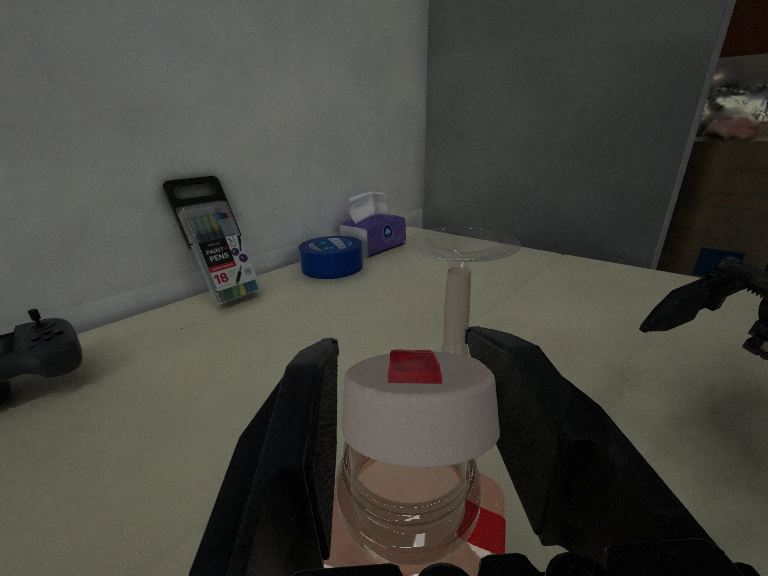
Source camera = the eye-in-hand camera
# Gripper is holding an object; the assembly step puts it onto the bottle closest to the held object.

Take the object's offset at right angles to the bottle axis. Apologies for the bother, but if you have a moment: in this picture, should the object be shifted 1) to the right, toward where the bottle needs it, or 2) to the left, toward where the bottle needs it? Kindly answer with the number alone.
2
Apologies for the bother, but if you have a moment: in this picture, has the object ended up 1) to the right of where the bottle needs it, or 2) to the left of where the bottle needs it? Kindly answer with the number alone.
1
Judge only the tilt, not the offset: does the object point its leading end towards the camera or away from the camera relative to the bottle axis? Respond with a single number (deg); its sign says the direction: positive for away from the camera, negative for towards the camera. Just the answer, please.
-20
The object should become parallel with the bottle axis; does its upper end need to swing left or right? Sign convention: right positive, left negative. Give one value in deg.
2
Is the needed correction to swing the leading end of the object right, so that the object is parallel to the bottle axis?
No
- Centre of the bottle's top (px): x=407, y=445
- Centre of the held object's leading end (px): x=419, y=423
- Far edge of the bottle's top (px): x=408, y=400
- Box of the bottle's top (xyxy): [342, 400, 474, 507]
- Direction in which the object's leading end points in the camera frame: [0.04, 1.00, 0.07]
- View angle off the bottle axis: 42 deg
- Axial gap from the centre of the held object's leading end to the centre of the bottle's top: 8.4 mm
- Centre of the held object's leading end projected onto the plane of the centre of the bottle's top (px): x=419, y=447
